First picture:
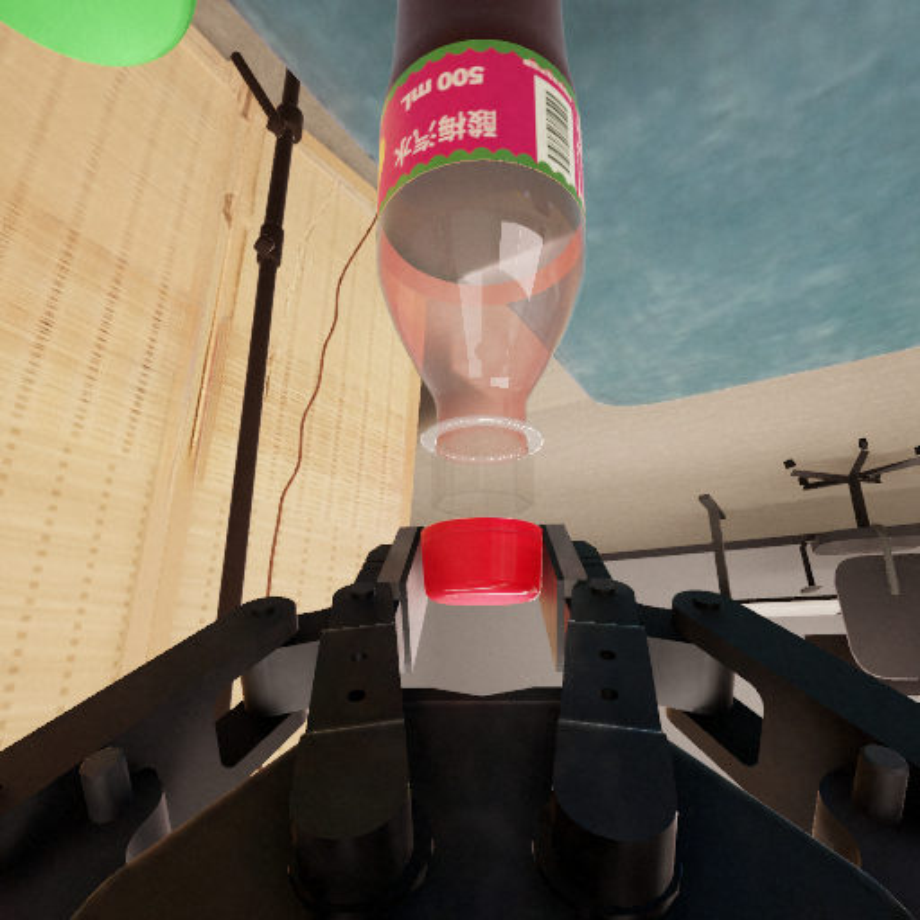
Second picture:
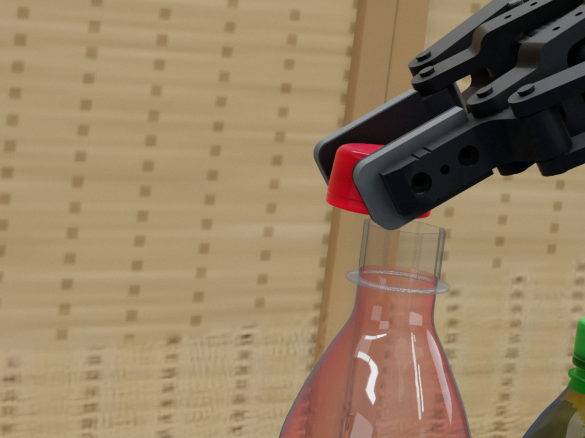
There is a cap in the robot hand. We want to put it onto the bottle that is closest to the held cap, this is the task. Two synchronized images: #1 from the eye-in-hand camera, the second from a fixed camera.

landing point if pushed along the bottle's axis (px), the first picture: (481, 514)
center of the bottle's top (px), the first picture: (482, 505)
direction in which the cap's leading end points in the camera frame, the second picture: [-0.13, 0.98, 0.16]
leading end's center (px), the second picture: (377, 208)
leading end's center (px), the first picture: (481, 531)
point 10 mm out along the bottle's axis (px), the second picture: (408, 193)
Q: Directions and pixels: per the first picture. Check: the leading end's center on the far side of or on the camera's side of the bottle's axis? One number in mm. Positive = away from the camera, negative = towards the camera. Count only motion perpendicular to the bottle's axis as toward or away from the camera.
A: 9.1
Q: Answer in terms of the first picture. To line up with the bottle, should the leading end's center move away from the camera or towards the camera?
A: towards
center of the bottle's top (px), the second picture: (404, 226)
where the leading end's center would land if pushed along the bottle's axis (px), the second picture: (376, 223)
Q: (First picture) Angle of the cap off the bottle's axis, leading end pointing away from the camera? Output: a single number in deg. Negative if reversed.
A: 1
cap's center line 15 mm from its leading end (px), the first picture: (482, 589)
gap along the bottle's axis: 4.8 mm
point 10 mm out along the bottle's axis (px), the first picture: (482, 544)
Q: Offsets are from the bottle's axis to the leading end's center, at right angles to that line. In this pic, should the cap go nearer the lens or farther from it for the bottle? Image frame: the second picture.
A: Farther
